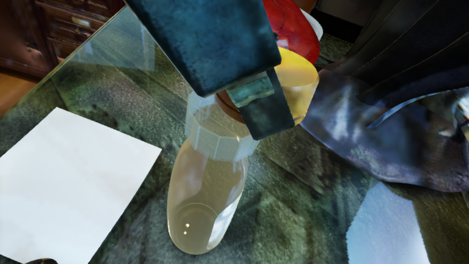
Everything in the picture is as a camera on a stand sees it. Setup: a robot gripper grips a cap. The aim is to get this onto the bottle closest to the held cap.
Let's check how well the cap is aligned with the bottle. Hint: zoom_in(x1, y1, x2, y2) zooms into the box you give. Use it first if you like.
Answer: zoom_in(170, 0, 370, 200)
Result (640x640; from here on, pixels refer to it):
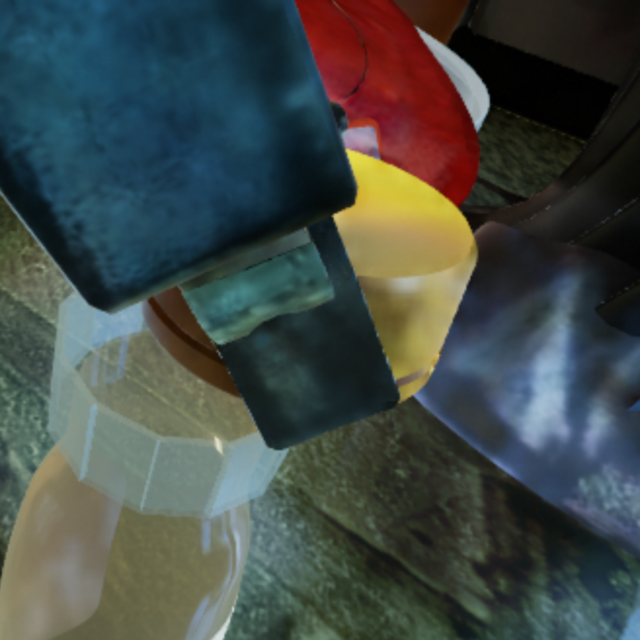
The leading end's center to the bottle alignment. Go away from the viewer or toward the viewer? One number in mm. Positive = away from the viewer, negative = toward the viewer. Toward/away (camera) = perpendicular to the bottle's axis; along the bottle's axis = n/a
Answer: -5
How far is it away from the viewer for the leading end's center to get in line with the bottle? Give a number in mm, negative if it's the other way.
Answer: -5
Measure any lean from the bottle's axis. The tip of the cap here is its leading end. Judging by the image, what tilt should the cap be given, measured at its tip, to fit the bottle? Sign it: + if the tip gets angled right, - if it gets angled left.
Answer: -4°
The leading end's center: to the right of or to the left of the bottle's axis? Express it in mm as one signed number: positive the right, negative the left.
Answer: 15
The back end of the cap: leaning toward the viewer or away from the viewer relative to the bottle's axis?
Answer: away
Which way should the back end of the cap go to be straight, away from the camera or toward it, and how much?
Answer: Toward the camera, 9 degrees.
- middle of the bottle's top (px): x=189, y=343
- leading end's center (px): x=286, y=320
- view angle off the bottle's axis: 47 deg
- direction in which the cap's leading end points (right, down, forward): [-0.17, 0.77, 0.62]
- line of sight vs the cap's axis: 59 deg
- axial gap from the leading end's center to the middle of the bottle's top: 8 mm
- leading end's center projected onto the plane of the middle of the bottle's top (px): x=274, y=352
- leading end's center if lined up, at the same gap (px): x=198, y=310
